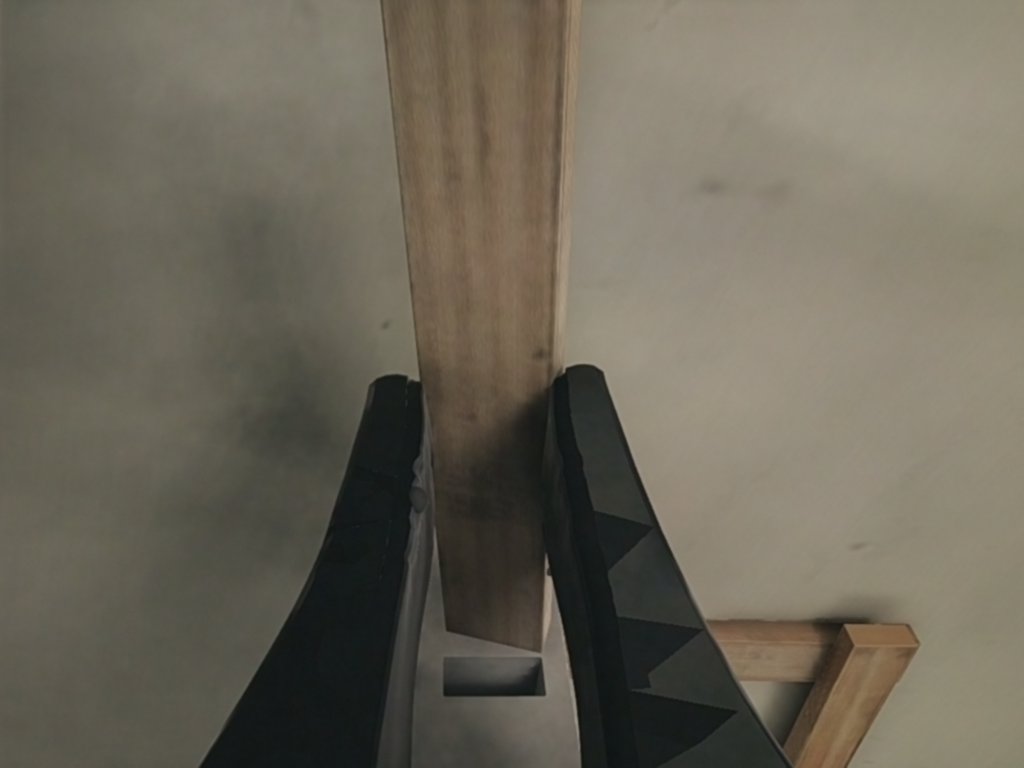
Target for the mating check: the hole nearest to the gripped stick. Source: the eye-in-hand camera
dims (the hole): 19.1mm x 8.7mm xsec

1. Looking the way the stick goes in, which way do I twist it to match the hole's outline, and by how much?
Counterclockwise, 18°
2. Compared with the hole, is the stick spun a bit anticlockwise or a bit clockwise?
clockwise
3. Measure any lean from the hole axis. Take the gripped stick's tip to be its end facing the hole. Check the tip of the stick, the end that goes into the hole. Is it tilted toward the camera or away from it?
Away from it
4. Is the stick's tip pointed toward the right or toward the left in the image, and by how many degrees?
Toward the right, 5°
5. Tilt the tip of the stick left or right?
Left
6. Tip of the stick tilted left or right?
Right
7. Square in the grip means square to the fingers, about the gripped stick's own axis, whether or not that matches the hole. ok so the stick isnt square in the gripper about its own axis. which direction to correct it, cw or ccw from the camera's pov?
ccw
